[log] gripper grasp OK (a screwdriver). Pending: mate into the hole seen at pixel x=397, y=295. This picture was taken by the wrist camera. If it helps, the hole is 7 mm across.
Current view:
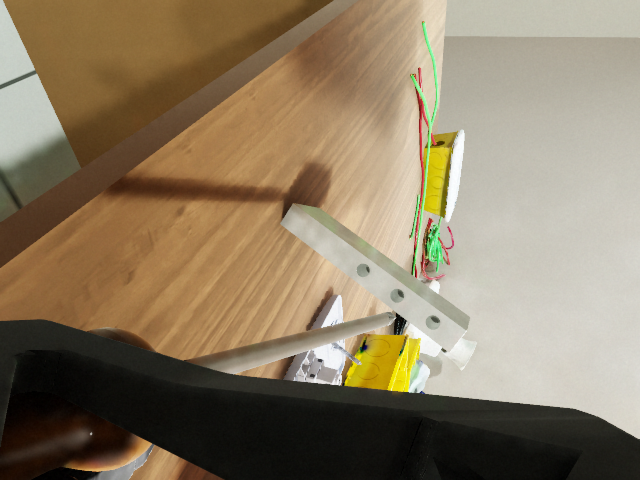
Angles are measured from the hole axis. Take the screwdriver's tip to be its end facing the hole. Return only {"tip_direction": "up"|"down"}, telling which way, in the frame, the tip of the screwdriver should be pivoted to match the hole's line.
{"tip_direction": "up"}
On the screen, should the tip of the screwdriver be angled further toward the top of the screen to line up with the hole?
Yes
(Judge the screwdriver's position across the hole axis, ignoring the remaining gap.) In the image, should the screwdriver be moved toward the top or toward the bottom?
Top
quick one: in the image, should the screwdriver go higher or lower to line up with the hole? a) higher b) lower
a
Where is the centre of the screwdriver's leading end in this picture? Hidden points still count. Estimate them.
[394, 316]
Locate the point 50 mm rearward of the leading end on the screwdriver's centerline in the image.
[351, 328]
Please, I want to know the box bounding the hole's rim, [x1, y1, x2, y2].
[390, 288, 404, 302]
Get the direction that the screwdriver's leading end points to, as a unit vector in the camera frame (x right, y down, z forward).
[0.47, 0.06, 0.88]
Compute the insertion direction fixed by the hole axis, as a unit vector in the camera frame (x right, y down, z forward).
[0.35, 0.00, 0.94]
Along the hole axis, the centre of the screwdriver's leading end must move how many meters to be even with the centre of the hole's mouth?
Can't tell exactly from nearly end-on: about 0.0000 to 0.0140 m. A look from the side would settle it.
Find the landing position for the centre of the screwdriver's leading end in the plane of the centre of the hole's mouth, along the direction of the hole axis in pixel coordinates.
[398, 313]
